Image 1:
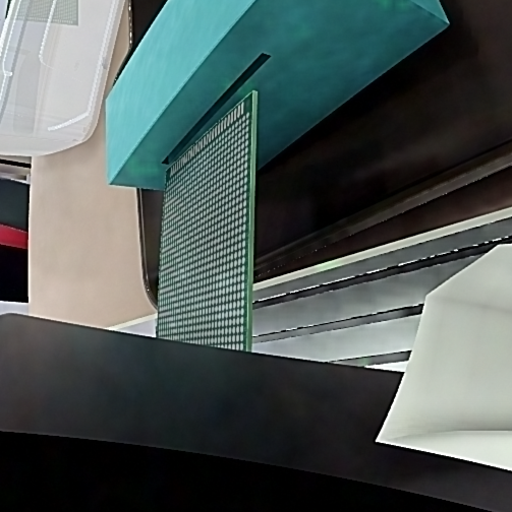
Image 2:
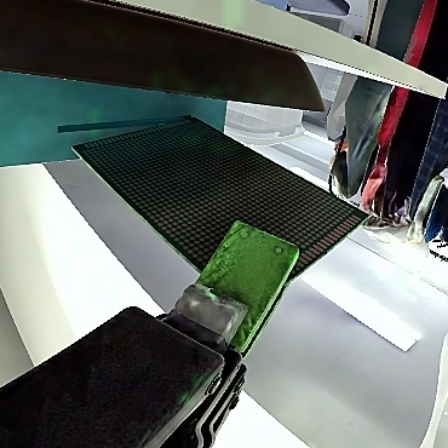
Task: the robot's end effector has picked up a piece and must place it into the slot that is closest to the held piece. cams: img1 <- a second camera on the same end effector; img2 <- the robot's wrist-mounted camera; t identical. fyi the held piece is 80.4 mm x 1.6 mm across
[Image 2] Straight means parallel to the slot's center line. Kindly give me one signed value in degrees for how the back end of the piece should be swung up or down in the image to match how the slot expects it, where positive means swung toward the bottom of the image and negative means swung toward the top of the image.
-7°
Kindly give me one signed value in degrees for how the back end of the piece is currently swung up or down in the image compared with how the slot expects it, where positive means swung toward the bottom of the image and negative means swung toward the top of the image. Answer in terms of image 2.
+7°
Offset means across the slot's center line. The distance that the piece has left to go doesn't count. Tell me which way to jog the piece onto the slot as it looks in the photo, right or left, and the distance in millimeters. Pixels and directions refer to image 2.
Left, 1.5 millimeters
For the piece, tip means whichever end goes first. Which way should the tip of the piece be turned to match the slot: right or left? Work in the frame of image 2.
Right
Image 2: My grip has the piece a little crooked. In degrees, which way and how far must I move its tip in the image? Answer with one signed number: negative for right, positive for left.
-8°
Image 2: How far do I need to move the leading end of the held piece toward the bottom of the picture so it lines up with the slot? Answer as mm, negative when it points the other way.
-2.0
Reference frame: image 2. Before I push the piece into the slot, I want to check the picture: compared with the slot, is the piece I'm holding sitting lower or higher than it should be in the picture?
lower
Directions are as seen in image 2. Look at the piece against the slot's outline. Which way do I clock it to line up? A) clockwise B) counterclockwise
A
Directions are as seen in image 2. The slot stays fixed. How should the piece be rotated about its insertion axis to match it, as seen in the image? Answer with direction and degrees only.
clockwise 4 degrees
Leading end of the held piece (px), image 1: (204, 136)
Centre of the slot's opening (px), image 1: (207, 116)
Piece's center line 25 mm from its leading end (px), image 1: (200, 196)
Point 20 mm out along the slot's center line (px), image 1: (213, 159)
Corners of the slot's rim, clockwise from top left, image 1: (262, 52), (271, 55), (168, 164), (161, 163)
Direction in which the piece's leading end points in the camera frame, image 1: [0.01, -0.99, 0.17]
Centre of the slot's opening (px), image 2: (129, 123)
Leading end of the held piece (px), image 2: (138, 131)
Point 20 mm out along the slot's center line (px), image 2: (144, 135)
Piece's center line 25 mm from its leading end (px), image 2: (165, 150)
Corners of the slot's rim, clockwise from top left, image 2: (57, 125), (191, 115), (190, 121), (57, 132)
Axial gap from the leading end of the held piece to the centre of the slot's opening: 9.0 mm
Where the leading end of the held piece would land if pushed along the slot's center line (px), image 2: (131, 126)
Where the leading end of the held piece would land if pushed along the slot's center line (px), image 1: (201, 117)
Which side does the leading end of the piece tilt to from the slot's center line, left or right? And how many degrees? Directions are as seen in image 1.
9 degrees right
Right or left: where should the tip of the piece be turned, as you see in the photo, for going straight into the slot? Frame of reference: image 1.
left
